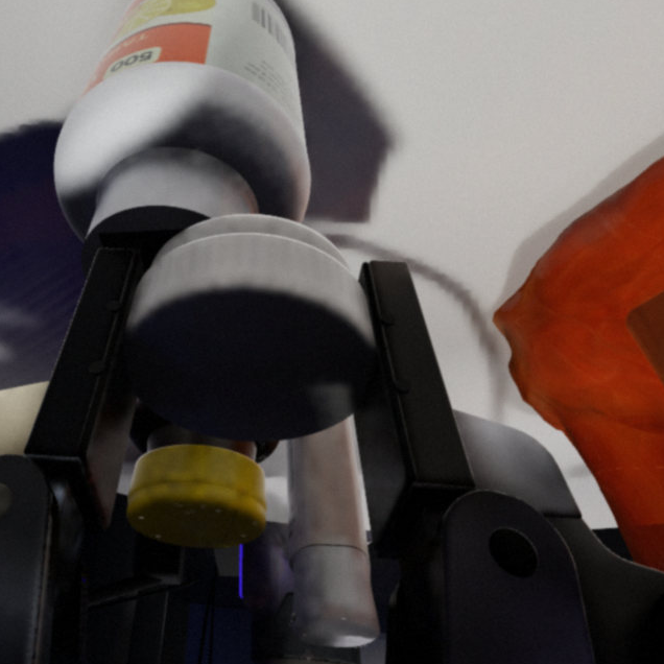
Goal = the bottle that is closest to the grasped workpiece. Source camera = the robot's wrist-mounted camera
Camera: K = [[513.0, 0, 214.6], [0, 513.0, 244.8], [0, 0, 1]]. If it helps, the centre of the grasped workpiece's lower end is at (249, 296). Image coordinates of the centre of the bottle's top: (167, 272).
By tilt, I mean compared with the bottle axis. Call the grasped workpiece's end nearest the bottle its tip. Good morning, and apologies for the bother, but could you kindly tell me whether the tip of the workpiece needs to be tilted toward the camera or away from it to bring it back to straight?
Toward

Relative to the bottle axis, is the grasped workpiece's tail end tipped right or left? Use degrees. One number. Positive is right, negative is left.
-1

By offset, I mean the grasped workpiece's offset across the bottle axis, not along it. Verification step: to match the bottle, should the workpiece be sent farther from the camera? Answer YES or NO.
YES

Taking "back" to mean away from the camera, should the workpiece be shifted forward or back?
back

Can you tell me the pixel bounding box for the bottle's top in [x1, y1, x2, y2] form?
[80, 205, 254, 326]

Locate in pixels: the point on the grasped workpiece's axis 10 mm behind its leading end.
(247, 340)

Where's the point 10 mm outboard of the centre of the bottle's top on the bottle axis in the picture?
(159, 315)

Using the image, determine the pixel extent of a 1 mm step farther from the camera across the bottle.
3.7

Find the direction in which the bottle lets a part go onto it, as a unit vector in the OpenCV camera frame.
[0.06, -0.68, 0.73]

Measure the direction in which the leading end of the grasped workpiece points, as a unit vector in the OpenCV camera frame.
[0.08, -0.65, 0.76]

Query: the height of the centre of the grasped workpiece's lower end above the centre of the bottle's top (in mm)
4.8

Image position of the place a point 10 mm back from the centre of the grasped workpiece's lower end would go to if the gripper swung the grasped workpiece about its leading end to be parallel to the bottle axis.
(248, 342)

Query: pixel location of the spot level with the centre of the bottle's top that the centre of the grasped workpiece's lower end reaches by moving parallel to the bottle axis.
(249, 276)

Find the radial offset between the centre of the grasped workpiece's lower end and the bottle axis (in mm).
15.2

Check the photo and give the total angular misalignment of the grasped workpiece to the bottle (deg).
3
